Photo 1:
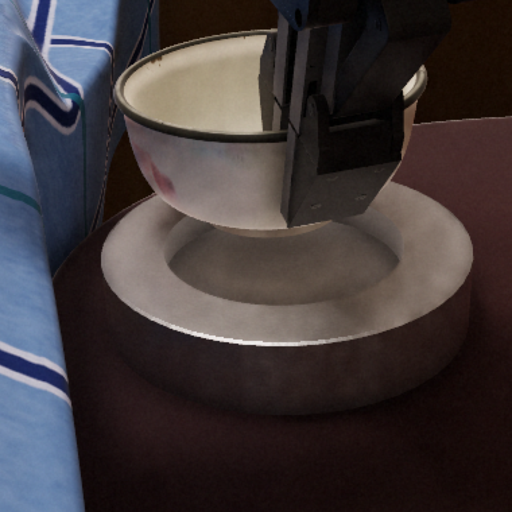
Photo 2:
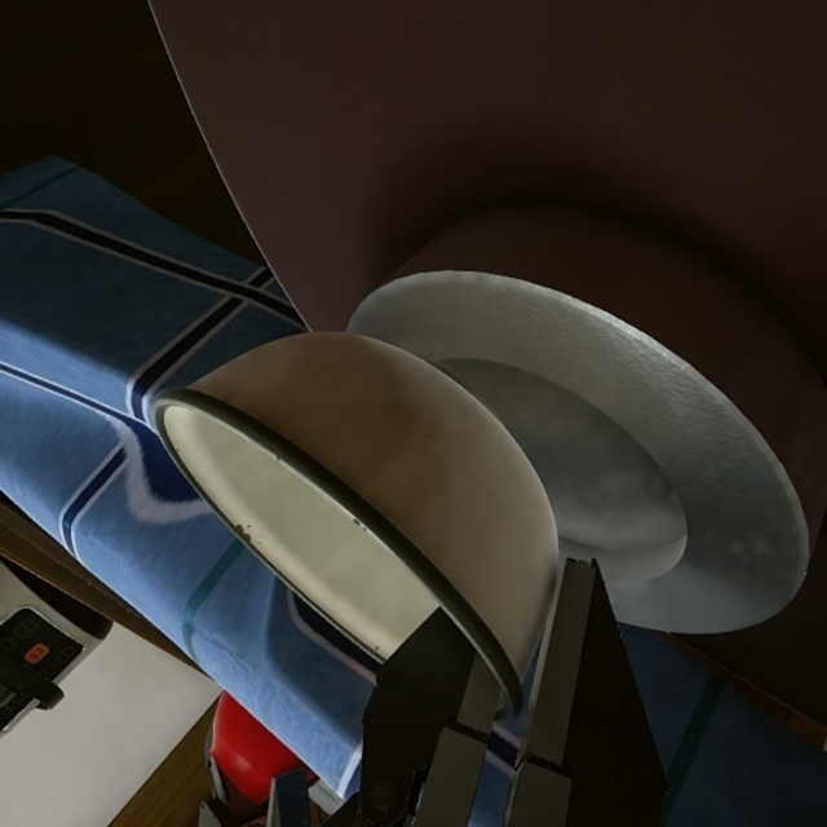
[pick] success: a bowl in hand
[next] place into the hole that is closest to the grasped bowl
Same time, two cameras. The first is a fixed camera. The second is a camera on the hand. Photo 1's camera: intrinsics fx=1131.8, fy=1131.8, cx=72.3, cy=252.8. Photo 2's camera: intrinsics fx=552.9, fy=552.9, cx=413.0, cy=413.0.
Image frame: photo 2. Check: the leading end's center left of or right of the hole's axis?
left
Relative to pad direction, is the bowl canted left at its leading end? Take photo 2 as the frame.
no
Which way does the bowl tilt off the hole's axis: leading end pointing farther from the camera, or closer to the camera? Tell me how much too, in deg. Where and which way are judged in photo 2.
0°
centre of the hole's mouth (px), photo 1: [281, 243]
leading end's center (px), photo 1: [270, 205]
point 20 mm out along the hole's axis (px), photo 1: [280, 191]
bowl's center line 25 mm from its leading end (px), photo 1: [268, 143]
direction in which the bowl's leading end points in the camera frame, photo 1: [0.11, 0.88, 0.46]
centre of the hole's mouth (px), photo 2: [524, 480]
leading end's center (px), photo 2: [439, 428]
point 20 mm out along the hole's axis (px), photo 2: [485, 536]
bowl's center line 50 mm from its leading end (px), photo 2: [319, 568]
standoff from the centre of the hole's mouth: 1.3 mm
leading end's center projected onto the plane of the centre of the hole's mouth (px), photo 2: [442, 425]
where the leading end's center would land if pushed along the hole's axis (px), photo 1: [270, 208]
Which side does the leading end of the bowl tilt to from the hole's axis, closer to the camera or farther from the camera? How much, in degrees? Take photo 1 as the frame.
closer, 1°
